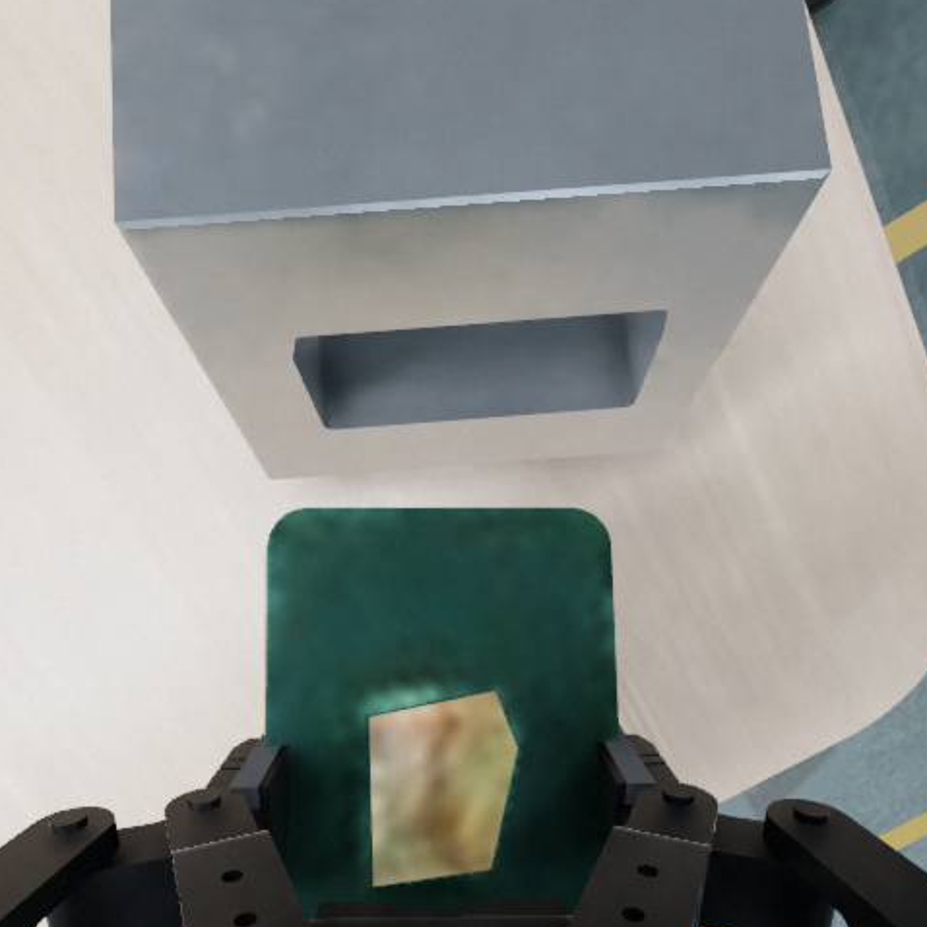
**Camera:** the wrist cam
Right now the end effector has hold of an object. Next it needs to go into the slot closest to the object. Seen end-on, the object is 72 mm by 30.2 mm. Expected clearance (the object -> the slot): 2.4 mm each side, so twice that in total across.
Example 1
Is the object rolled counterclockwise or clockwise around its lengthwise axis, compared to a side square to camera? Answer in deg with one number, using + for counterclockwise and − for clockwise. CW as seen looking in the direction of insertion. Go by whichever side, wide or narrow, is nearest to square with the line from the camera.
0.5
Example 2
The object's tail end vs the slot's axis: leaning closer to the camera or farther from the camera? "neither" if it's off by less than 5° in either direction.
neither
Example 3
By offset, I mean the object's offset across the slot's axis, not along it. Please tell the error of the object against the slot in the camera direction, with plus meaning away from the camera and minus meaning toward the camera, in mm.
+5.2 mm
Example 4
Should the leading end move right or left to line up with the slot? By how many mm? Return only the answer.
11.8 mm right
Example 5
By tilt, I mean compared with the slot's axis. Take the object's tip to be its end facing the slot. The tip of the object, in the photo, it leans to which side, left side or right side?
right
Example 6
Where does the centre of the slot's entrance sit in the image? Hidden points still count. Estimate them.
(478, 376)
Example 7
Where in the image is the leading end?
(438, 527)
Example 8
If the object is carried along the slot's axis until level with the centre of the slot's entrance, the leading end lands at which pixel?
(427, 395)
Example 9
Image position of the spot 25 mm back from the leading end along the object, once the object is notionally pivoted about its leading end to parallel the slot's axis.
(447, 637)
